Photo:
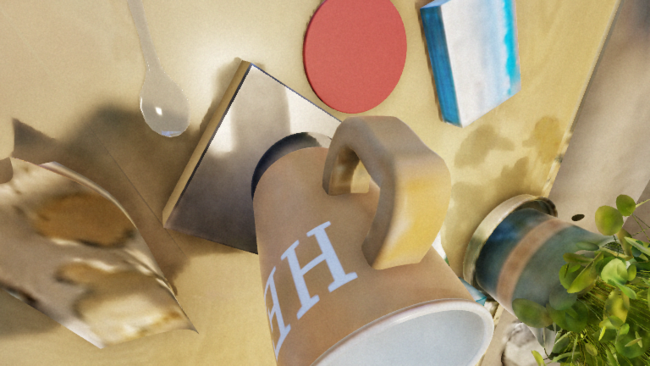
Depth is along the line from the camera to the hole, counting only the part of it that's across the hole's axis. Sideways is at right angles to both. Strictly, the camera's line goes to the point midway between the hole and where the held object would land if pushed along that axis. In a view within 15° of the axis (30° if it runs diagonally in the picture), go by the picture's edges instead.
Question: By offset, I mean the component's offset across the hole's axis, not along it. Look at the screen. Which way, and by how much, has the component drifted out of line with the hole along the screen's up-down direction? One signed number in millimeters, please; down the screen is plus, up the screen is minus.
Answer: +3.0 mm
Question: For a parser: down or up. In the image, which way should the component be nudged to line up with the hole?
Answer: up
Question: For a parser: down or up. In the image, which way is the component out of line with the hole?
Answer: down
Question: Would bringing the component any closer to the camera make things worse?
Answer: Yes
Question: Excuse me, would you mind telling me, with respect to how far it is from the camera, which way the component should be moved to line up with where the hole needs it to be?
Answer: Farther from the camera
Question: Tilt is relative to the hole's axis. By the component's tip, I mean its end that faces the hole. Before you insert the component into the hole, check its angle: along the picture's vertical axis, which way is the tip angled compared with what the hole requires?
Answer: Up
